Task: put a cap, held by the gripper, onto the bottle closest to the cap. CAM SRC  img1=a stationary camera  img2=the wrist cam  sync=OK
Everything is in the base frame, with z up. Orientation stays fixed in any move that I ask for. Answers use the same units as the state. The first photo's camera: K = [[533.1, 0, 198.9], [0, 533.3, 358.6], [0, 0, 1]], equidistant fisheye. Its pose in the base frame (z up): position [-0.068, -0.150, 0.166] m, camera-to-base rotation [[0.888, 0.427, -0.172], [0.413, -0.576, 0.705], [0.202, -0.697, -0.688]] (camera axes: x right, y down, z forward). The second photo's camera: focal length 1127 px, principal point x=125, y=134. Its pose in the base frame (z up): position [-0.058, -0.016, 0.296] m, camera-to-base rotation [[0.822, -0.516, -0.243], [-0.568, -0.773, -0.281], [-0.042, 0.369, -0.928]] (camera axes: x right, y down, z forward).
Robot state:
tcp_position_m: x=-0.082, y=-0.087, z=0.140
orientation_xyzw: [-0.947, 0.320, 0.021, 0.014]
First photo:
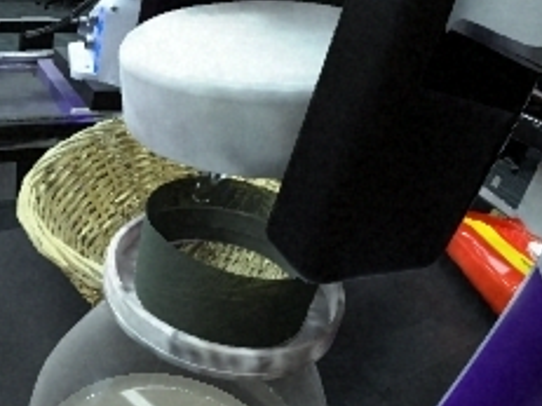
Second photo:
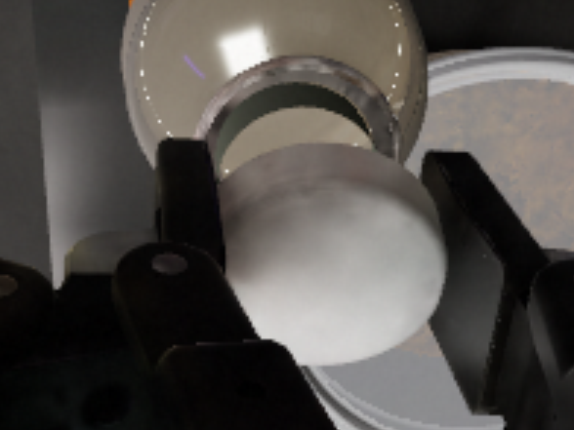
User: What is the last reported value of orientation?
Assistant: [-0.947, 0.320, 0.021, 0.014]
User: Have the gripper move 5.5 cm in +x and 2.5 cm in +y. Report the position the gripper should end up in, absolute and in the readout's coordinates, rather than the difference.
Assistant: x=-0.027, y=-0.062, z=0.140
